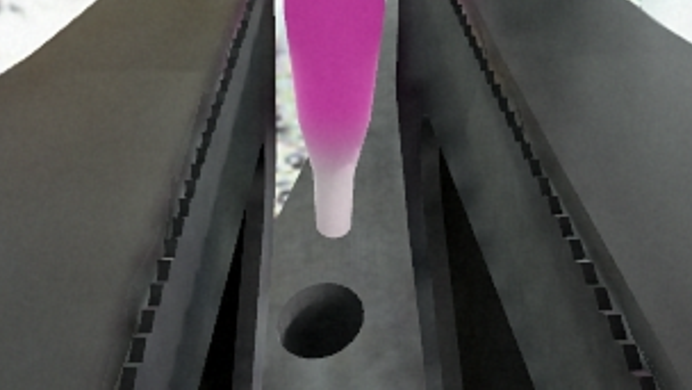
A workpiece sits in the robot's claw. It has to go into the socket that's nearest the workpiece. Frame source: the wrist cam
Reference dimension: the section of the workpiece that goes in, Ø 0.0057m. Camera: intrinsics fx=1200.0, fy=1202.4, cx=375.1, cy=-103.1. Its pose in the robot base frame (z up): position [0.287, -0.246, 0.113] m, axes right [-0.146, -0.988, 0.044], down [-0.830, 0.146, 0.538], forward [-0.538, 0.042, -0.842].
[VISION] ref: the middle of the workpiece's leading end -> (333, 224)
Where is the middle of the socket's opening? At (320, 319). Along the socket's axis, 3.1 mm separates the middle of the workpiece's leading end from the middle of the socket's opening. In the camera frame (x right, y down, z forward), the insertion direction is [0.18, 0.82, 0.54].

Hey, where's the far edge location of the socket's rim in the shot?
(310, 285)

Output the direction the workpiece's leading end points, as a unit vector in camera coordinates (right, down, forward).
[-0.02, 0.84, 0.54]

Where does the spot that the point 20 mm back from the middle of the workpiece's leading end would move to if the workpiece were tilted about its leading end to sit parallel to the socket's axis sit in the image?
(277, 35)

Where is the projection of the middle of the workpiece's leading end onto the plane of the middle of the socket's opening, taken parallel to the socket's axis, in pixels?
(341, 249)

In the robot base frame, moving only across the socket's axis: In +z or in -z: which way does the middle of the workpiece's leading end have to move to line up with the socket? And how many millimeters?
+z, 6.6 mm

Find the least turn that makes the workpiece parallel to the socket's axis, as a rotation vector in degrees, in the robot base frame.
[0, 0, 12]

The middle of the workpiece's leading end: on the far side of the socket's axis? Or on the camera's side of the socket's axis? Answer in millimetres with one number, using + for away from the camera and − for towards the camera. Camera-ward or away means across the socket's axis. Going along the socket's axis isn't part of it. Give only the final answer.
6.0

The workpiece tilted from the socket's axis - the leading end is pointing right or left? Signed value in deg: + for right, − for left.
-11

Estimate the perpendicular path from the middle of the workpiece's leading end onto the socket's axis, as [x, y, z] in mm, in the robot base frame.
[-0.1, 1.8, 6.6]
